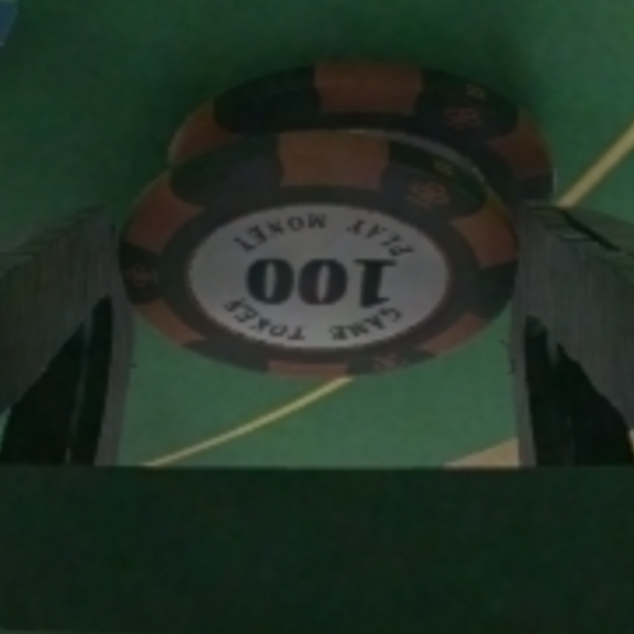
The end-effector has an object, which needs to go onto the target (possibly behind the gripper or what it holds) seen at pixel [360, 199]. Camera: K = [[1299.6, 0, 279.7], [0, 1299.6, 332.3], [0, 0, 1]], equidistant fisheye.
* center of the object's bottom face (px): (318, 255)
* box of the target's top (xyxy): [166, 85, 554, 286]
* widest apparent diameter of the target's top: 388 px
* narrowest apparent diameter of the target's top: 200 px
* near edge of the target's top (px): (364, 85)
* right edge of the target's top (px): (555, 201)
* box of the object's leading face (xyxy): [118, 127, 518, 356]
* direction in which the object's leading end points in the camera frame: [0.02, -0.86, 0.52]
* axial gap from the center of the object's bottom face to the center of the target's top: 6.6 mm
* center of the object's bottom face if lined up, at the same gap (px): (360, 256)
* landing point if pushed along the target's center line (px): (319, 199)
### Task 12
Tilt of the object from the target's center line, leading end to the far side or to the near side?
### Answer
far side
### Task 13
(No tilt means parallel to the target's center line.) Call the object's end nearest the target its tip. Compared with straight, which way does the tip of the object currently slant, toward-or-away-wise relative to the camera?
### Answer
Away from the camera
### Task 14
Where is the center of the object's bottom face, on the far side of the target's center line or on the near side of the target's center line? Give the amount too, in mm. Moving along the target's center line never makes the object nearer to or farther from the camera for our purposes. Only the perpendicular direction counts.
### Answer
0.0 mm
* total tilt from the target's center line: 7°
